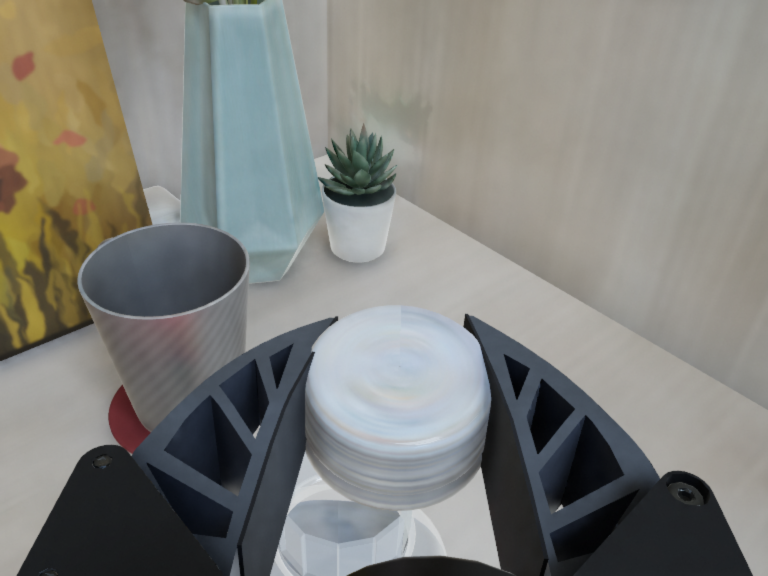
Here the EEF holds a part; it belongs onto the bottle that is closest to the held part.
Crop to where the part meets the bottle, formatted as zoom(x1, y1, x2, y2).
zoom(180, 226, 530, 576)
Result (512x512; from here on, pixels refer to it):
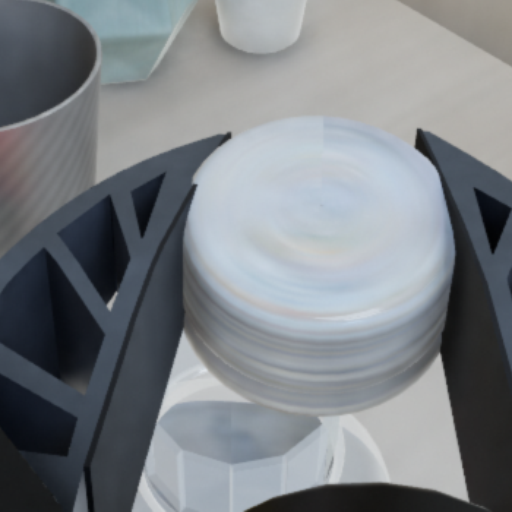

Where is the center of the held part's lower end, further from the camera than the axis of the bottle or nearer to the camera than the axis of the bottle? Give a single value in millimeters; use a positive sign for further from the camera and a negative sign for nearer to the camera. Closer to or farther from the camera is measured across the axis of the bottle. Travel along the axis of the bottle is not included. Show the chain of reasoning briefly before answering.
Lower end at [314, 296], bottle at [239, 379]
Gap along the axis ≈ 27.0 mm
Pushed straight on, it lands at [306, 404]
Its miss has a component of 22.6 px nearer to the camera
Scale that way ≈ 4.97 px/mm
Offset = 22.6 / 4.97 = 4.5 mm
Answer: -4.5

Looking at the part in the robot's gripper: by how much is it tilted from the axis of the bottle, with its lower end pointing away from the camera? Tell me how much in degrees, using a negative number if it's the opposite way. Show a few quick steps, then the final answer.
Lower end at [314, 296]
20 mm back along its center line: [321, 209]
If it were straight, that would be at [321, 200]
The difference has a component of 8.1 px nearer to the camera
At about 4.99 px/mm, that's 8.1 / 4.99 = 1.6 mm
Its tail end leans asin(1.6 / 20) = 5° that way, so its lower end points further from the camera
Answer: 5

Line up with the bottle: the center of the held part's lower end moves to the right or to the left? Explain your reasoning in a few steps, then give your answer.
Lower end at [314, 296], bottle at [239, 379]
Gap along the axis ≈ 27.0 mm
Pushed straight on, it lands at [306, 404]
Its miss has a component of 67.7 px to the right
Scale that way ≈ 5.88 px/mm
Offset = 67.7 / 5.88 = 11.5 mm
Answer: Left

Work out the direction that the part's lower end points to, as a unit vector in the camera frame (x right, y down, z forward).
[-0.04, 0.74, 0.67]

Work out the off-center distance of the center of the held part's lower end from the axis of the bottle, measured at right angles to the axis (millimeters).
12.4 mm
